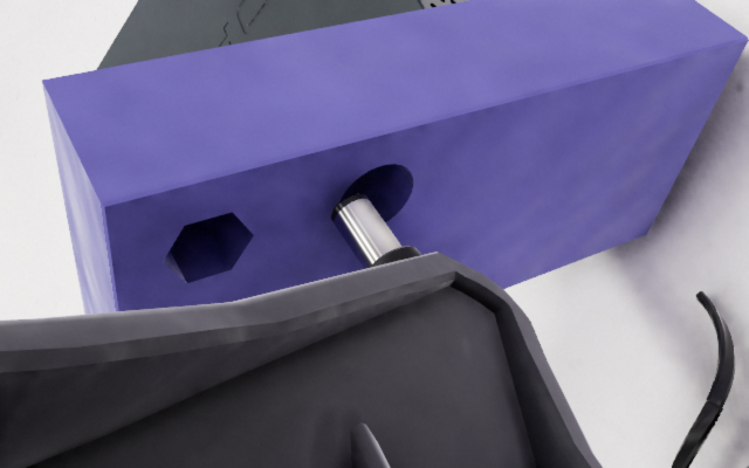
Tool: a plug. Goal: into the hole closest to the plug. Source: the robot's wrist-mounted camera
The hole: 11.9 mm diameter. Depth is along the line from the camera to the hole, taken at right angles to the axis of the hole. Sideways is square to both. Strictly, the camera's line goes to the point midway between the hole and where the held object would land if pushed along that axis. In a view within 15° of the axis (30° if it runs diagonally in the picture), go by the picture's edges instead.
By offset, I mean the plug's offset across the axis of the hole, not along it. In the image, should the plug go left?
No
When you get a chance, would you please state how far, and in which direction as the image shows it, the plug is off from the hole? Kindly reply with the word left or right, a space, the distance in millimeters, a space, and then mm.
left 3.5 mm
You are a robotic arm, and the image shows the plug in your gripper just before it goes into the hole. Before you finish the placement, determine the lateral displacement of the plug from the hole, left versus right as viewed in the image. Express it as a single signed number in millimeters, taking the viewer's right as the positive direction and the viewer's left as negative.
-3.5 mm
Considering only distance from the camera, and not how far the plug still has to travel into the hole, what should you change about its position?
Move it farther from the camera
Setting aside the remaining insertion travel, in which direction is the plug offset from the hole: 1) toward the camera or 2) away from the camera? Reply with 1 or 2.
1
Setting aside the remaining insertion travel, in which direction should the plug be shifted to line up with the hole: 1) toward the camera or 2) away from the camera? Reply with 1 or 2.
2
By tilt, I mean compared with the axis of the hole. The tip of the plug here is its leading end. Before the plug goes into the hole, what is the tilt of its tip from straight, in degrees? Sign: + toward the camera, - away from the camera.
+10°
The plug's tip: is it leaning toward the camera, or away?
toward
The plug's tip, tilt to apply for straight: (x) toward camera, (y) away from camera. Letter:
y
